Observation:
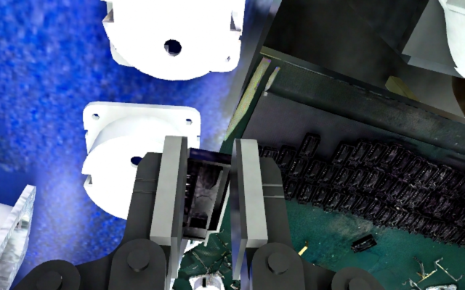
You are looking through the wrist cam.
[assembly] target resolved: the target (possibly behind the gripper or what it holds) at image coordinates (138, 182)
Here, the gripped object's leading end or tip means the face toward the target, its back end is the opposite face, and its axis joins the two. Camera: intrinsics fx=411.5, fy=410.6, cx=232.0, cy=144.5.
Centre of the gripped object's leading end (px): (201, 191)
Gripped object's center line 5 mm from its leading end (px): (201, 199)
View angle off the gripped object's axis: 33°
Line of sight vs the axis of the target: 41°
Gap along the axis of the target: 7.6 mm
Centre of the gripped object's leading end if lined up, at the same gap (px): (135, 196)
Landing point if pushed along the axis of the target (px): (201, 177)
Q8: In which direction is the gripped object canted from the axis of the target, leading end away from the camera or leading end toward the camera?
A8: Away
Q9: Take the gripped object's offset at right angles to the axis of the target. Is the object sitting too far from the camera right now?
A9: No
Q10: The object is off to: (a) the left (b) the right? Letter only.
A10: b
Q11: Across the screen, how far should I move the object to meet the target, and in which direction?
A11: 23.2 mm to the left
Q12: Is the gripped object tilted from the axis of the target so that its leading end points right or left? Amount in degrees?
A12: 1° right
